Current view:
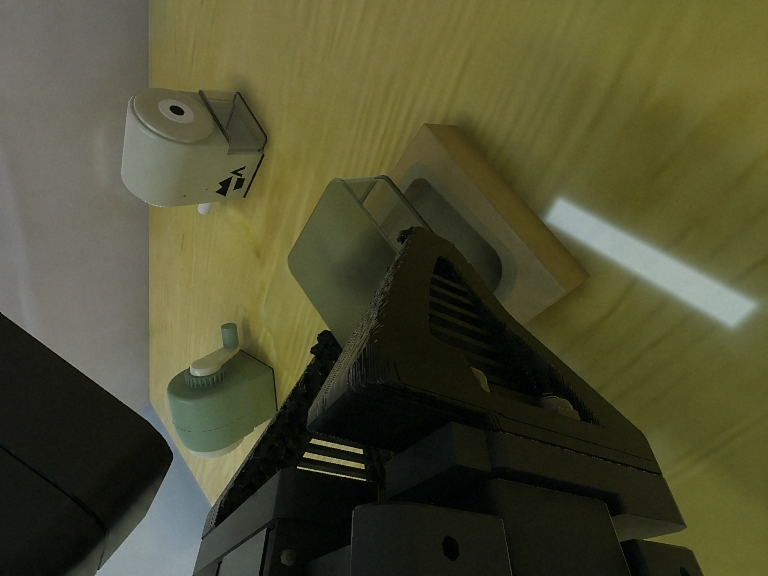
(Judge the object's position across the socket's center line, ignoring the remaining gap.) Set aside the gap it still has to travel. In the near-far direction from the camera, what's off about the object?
It's too near the camera.
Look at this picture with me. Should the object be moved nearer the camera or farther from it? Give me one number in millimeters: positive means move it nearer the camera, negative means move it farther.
-7.7 mm
